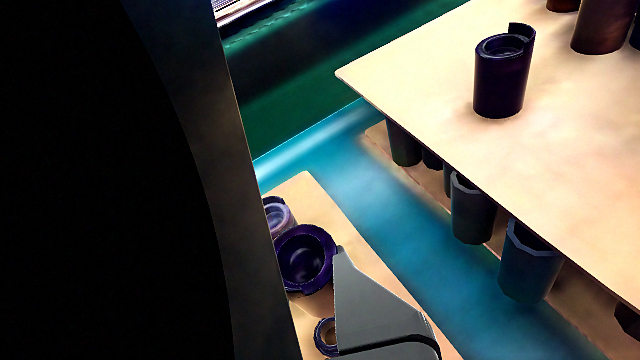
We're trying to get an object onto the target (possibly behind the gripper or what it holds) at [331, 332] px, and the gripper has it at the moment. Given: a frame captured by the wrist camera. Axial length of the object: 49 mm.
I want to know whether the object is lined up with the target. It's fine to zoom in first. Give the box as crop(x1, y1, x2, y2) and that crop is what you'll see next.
crop(220, 160, 420, 360)
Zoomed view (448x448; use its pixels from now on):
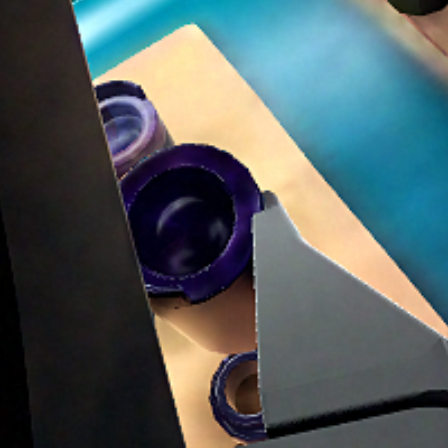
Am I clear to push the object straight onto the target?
Not yet. Tilt the object's rear end 3 deg left and 10 deg up in the image, pivoting on its lower end. Move the object 10 mm left and 5 mm down in the image. Then push it straight on.
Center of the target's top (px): (248, 386)
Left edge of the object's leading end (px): (168, 290)
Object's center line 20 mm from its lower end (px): (211, 257)
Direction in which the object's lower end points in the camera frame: [0.23, 0.53, 0.82]
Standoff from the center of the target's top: 51 mm
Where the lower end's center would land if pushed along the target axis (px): (284, 364)
